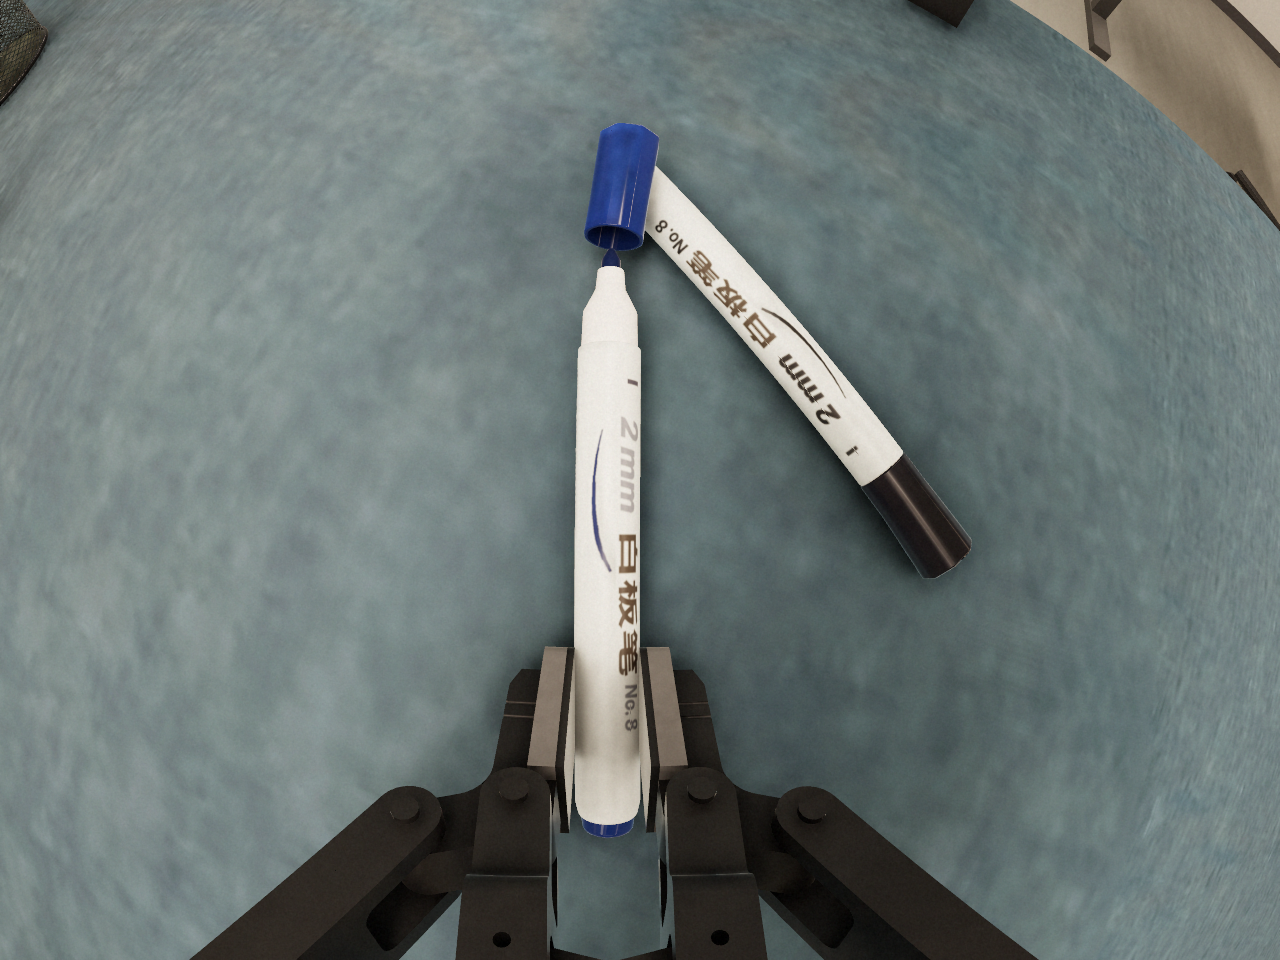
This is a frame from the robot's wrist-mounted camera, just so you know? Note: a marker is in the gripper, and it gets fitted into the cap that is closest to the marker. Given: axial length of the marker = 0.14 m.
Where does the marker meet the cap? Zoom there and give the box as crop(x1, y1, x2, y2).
crop(520, 200, 720, 400)
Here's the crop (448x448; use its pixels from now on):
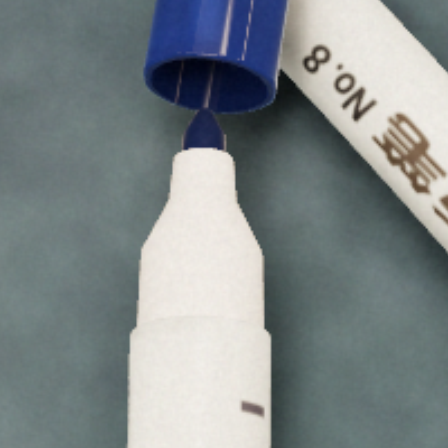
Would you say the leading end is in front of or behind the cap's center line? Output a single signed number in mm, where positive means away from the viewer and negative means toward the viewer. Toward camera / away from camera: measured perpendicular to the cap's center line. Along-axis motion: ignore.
0.2
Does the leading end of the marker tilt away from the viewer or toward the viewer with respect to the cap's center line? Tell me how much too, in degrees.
1° away
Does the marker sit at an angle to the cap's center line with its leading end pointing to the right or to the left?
left
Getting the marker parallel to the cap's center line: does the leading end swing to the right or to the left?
right
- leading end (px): [204, 111]
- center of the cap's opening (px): [209, 85]
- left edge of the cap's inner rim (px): [150, 77]
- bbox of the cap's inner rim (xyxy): [150, 58, 268, 111]
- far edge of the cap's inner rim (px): [205, 110]
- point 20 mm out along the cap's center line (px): [183, 253]
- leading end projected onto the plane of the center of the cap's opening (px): [208, 86]
